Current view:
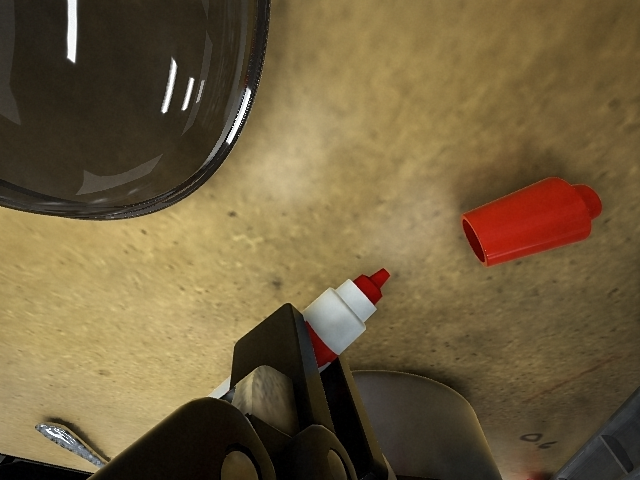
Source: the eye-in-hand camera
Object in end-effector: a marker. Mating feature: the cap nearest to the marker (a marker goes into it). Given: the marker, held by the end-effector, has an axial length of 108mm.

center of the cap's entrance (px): [473, 240]
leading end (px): [386, 271]
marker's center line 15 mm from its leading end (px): [350, 304]
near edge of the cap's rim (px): [478, 238]
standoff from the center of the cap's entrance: 25.9 mm
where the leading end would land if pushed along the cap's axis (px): [475, 240]
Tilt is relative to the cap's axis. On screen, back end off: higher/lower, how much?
Lower, 22°
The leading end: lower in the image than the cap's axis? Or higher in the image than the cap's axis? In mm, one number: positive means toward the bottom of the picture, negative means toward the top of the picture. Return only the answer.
+0.2
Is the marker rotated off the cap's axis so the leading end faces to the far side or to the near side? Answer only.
far side
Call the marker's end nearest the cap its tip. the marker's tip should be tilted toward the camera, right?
yes
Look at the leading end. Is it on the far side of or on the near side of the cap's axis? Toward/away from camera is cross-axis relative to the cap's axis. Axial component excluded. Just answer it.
near side
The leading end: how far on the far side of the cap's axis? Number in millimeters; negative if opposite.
-2.5
